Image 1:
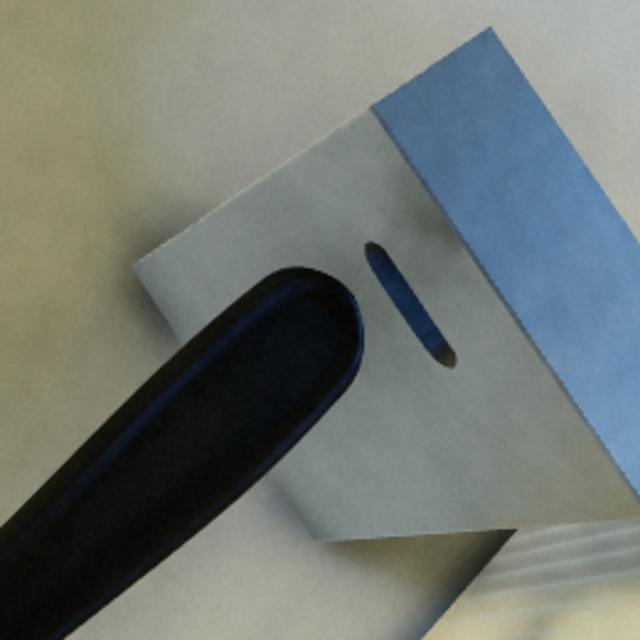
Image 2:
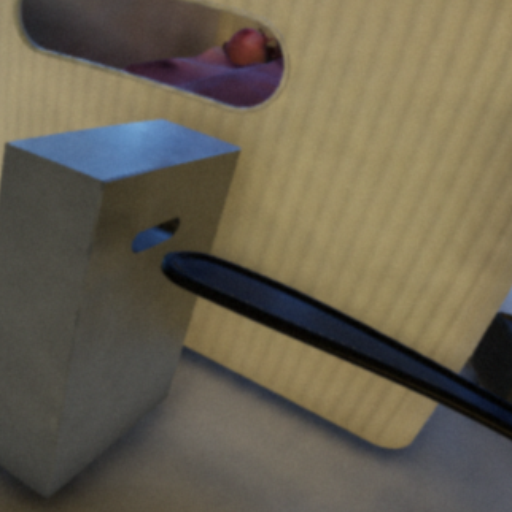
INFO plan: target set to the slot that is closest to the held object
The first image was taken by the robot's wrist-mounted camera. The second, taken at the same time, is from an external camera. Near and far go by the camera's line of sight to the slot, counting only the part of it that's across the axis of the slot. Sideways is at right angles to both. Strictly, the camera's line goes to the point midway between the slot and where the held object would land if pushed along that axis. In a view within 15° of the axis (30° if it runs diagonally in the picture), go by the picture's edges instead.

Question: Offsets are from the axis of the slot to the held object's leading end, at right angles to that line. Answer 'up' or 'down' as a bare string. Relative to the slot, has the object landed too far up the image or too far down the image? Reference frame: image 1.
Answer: up
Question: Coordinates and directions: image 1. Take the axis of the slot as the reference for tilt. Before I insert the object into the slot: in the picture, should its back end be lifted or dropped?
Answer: Lifted
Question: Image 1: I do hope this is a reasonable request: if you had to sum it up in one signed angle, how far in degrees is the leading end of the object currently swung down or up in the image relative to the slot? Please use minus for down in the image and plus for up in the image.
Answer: +3°
